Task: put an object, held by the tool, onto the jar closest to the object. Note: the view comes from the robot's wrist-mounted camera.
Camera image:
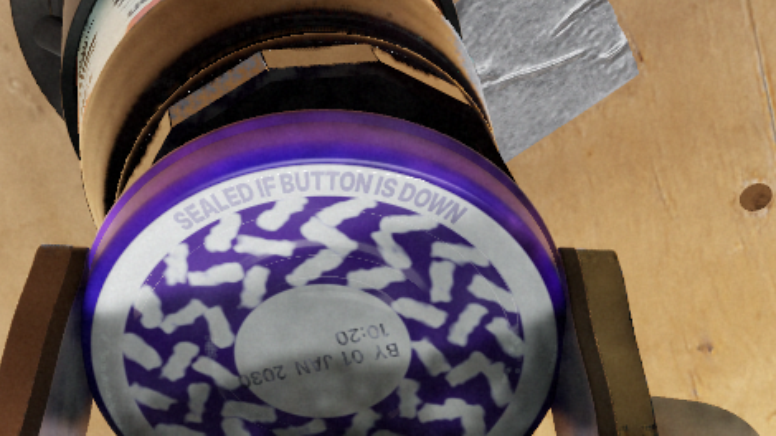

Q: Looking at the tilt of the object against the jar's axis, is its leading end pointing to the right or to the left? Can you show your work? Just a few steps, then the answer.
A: Leading end at [321, 314]
10 mm back along its center line: [322, 362]
If it were straight, that would be at [335, 353]
The difference has a component of 14.5 px to the left
At about 7.49 px/mm, that's 14.5 / 7.49 = 1.9 mm
Its tail end leans asin(1.9 / 10) = 11° that way, so its leading end points to the right
Final answer: right
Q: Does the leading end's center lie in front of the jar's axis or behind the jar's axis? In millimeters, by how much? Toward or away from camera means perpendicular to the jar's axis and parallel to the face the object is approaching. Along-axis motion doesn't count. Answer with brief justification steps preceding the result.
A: Leading end at [321, 314], jar at [324, 251]
Gap along the axis ≈ 12.2 mm
Pushed straight on, it lands at [307, 271]
Its miss has a component of 13.8 px away from the viewer
Scale that way ≈ 5.81 px/mm
Offset = 13.8 / 5.81 = 2.4 mm
Final answer: 2.4 mm behind
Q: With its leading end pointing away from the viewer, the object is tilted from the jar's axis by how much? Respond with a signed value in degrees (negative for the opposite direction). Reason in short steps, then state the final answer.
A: Leading end at [321, 314]
10 mm back along its center line: [322, 362]
If it were straight, that would be at [335, 353]
The difference has a component of 4.8 px away from the viewer
At about 6.24 px/mm, that's 4.8 / 6.24 = 0.8 mm
Its tail end leans asin(0.8 / 10) = 5° that way, so its leading end points toward the viewer
Final answer: -5
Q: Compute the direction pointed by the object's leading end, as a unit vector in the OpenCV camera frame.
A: [0.03, -0.52, 0.85]
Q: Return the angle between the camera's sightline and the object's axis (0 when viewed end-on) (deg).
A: 39
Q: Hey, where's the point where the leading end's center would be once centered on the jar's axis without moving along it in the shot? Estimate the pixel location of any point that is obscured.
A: [339, 292]
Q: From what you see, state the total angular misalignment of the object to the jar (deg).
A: 12
